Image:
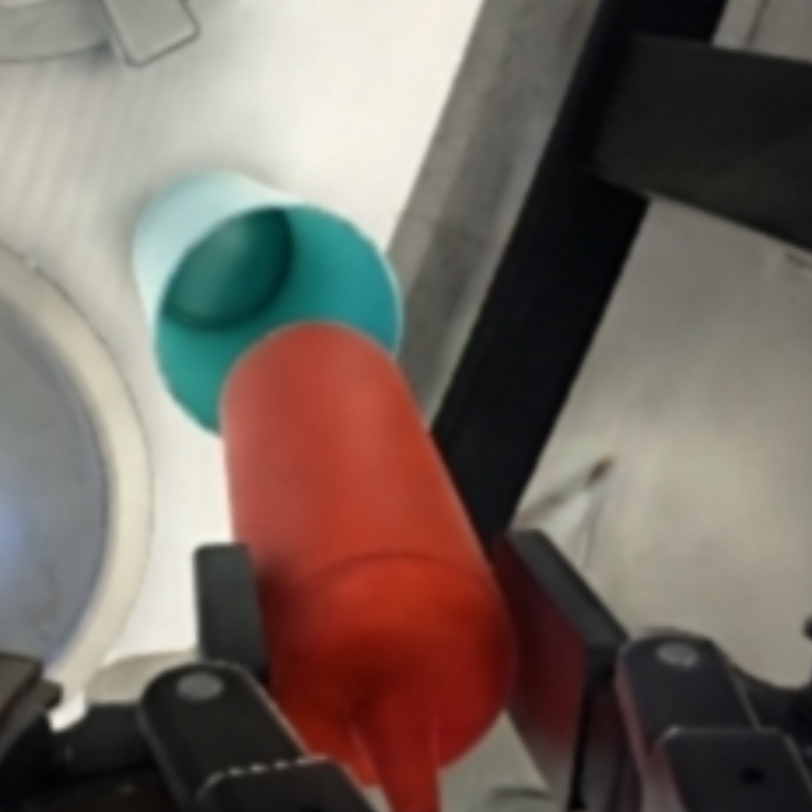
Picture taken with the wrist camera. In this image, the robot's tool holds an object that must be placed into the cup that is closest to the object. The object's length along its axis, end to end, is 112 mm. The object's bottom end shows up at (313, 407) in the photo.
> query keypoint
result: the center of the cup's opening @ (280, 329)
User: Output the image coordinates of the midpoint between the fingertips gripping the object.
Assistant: (366, 601)
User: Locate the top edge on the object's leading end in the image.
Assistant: (318, 319)
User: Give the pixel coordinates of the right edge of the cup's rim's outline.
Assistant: (398, 327)
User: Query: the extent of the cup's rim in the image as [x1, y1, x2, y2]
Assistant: [158, 208, 398, 444]
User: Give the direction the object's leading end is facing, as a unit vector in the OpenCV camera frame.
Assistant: [0.04, -0.43, 0.90]
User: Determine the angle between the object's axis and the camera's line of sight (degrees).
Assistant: 24°
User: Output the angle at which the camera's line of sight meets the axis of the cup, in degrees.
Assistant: 22°
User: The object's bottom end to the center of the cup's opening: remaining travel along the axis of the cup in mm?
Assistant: 14.1 mm
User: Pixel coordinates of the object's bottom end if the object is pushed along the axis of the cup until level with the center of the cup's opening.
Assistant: (294, 382)
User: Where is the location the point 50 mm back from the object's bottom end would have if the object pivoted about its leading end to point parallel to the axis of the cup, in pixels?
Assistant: (399, 521)
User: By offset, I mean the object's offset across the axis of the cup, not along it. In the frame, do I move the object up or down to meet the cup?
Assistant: up
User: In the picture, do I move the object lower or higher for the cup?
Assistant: Move it higher in the picture.
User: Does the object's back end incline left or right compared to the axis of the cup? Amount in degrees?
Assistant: left, 8°
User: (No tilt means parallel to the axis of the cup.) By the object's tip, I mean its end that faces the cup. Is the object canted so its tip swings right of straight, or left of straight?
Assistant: Right
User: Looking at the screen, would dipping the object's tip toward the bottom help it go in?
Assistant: Yes
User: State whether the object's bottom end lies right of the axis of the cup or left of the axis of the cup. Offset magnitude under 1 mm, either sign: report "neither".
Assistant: right
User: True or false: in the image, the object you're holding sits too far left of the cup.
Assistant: False
